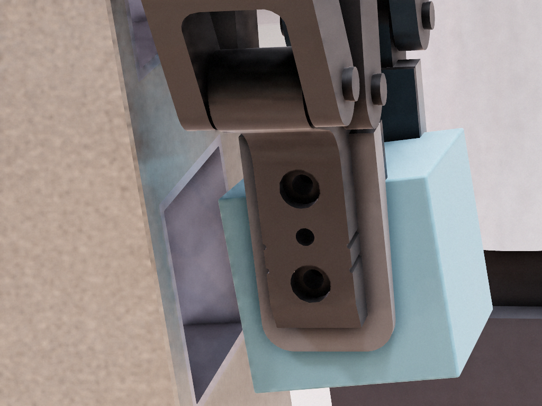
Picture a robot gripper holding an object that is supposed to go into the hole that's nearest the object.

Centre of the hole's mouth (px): (208, 270)
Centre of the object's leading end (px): (264, 267)
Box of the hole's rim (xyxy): [163, 144, 247, 405]
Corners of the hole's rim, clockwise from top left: (219, 144), (247, 322), (196, 405), (163, 211)
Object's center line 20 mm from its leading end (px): (374, 256)
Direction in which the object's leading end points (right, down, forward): [-0.95, 0.11, 0.30]
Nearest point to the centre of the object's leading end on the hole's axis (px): (263, 267)
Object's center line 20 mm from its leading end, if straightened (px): (375, 261)
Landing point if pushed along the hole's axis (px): (208, 270)
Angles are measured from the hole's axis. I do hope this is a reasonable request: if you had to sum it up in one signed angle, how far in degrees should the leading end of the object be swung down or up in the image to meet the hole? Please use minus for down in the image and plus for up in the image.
+3°
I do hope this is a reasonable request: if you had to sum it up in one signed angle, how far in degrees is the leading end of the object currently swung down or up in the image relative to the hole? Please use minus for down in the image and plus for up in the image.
-3°
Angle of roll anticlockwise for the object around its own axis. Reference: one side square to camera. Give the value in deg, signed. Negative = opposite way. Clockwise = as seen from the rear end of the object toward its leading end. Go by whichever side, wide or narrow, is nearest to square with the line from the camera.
15
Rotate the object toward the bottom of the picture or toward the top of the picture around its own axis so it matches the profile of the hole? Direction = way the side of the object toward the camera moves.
Down
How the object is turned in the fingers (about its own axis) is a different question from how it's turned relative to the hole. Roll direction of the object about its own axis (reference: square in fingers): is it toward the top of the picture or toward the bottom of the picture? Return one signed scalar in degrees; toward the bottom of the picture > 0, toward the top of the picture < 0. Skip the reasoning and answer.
-5
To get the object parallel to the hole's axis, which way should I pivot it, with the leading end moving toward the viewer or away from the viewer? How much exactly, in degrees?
3 deg toward
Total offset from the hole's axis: 0.2 mm
